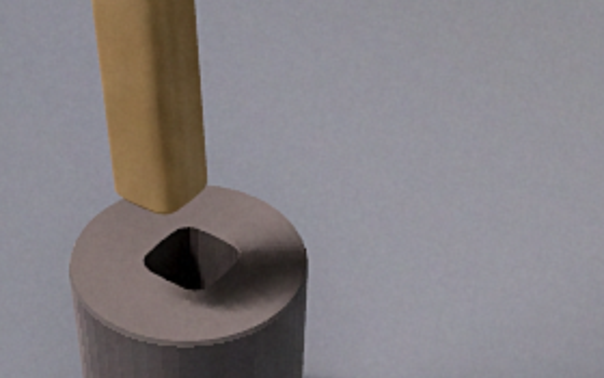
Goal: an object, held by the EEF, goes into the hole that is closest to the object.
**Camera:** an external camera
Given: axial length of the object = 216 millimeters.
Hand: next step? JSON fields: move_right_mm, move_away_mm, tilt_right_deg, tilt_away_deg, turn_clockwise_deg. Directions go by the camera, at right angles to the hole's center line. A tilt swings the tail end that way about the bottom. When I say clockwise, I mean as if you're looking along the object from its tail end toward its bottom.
{"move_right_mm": 2.5, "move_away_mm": 3.4, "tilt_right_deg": 2, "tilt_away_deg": -5, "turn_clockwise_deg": 0}
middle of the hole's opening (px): [191, 258]
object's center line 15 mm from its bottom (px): [149, 57]
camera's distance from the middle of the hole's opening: 14.0 cm
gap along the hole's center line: 12.3 mm
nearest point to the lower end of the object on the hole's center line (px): [188, 169]
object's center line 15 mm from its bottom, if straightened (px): [155, 66]
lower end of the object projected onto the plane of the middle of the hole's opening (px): [167, 282]
